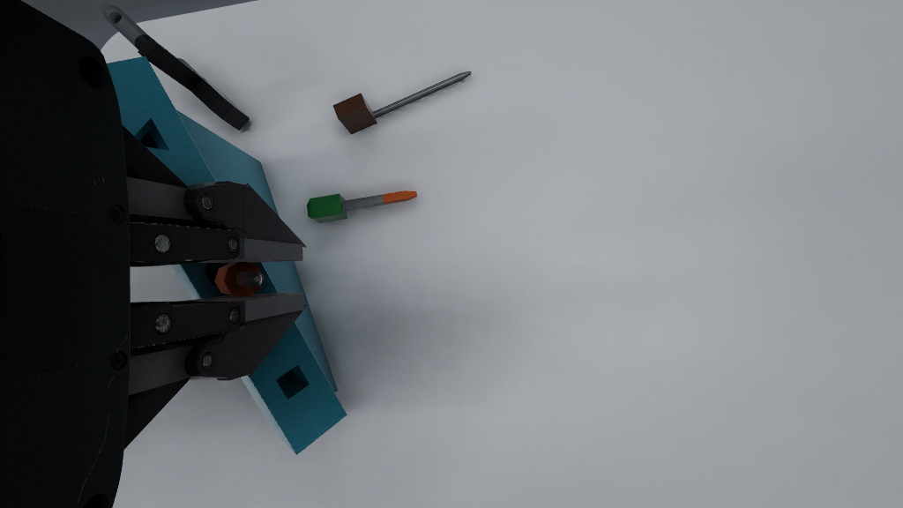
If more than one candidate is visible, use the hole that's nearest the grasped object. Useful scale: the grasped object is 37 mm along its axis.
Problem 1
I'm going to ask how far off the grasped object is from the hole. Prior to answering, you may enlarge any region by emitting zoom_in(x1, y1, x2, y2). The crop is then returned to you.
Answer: zoom_in(180, 240, 280, 340)
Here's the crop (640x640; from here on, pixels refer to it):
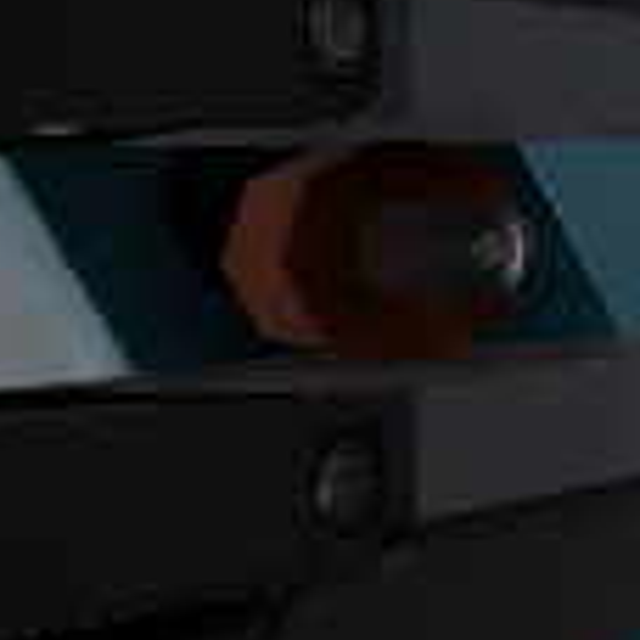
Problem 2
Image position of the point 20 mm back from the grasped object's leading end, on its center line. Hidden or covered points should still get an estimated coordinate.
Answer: (416, 250)
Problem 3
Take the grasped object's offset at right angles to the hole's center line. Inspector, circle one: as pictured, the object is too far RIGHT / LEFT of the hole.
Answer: Right
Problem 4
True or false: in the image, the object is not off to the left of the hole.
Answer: True
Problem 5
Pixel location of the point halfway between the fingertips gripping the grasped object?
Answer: (559, 243)
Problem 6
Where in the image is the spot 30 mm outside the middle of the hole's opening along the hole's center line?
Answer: (410, 175)
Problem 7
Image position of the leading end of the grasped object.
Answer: (340, 250)
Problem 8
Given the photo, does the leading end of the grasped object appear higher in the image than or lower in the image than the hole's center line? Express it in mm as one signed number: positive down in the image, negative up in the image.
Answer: 4
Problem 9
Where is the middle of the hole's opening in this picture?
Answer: (299, 186)
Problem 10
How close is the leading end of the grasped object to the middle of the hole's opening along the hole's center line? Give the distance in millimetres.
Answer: Can't tell exactly when looking along the axis: probably 0 to 11 mm. A side view would help.
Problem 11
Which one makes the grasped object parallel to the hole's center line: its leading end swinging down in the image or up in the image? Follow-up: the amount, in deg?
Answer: 0 deg
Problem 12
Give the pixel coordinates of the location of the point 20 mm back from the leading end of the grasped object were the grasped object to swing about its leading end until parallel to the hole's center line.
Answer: (414, 249)
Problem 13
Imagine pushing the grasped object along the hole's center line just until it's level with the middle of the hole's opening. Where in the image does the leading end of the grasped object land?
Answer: (336, 250)
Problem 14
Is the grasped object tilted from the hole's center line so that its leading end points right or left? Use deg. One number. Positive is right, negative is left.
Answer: 0
